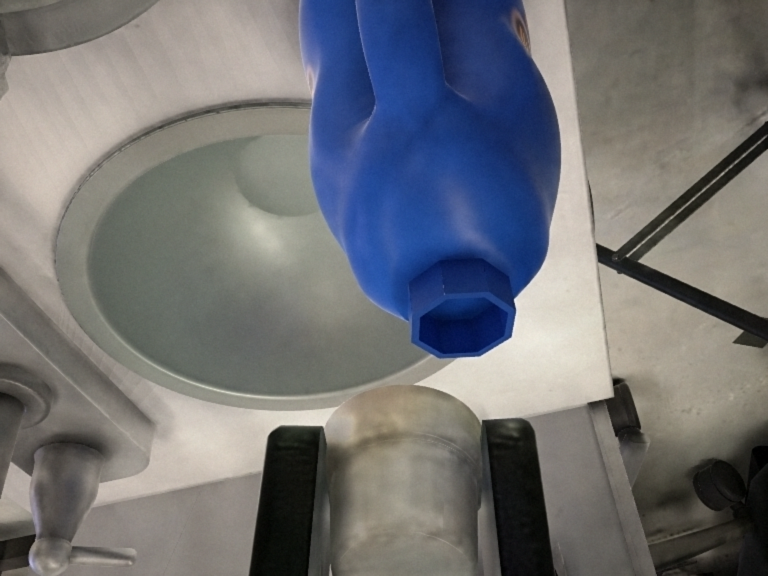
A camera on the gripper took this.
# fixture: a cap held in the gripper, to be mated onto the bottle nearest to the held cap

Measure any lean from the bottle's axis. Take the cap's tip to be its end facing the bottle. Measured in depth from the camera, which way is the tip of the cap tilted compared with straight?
Away from the camera
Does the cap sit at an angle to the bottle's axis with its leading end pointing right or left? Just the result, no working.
Right
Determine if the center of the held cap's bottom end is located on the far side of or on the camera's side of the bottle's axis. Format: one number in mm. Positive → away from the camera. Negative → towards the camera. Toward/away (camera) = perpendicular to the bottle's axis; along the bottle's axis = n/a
-7.0
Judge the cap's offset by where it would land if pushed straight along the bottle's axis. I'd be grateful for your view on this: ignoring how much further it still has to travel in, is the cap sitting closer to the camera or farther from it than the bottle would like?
closer
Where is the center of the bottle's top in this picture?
x=463, y=327
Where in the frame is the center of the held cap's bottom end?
x=403, y=441
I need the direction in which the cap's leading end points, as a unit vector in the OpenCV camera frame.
[0.02, -0.58, 0.81]
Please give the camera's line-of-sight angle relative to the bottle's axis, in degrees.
52°
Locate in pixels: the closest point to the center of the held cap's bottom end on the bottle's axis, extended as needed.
x=484, y=454
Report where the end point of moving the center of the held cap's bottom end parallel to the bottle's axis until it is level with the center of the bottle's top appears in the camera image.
x=390, y=312
